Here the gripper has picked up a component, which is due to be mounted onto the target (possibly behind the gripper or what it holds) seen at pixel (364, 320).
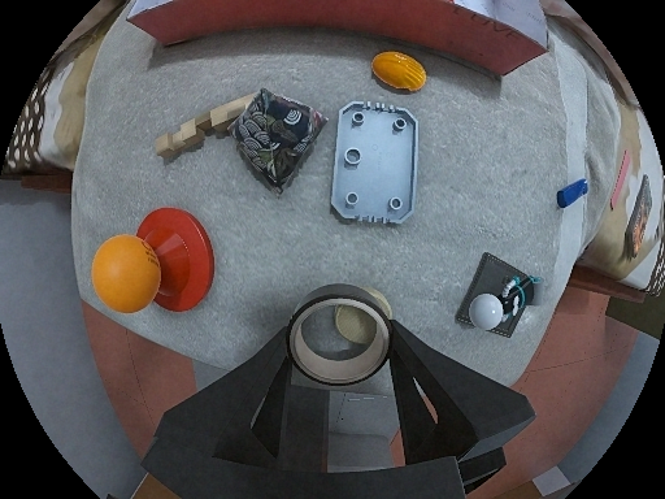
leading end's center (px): (338, 328)
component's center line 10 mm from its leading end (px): (339, 338)
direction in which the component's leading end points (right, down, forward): [0.01, -0.11, 0.99]
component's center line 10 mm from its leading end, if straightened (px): (339, 338)
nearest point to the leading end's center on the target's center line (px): (366, 327)
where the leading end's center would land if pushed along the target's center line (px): (338, 321)
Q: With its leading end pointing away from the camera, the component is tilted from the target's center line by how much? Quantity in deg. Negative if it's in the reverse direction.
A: +1
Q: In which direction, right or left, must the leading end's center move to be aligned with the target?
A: right
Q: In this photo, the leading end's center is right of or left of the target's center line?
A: left
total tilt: 1°
